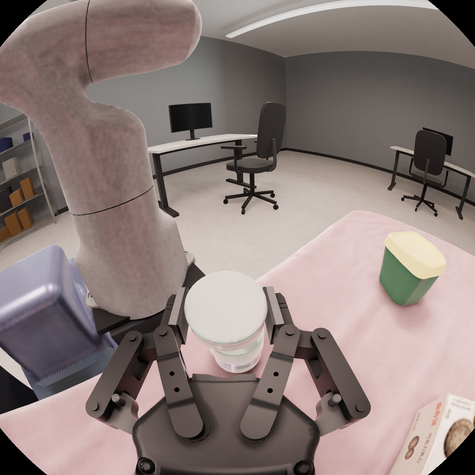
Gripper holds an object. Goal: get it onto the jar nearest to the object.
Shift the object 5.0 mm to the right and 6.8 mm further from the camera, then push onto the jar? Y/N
No. Tilt the object's top 12° further from the camera, pivoting on its bottom. Then make that move, and guide it straight on.

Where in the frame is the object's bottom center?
(226, 315)

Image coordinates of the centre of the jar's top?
(235, 331)

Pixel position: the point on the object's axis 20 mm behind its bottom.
(225, 303)

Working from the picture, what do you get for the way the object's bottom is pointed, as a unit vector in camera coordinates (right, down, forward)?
[0.00, 0.72, 0.69]

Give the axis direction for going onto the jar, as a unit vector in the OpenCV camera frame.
[0.05, 0.85, 0.53]

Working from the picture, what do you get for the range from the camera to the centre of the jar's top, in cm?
18.8 cm

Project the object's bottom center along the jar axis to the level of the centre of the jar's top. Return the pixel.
(230, 338)

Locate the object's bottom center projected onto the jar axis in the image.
(232, 308)

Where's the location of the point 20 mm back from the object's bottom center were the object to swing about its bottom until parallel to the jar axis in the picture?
(224, 298)
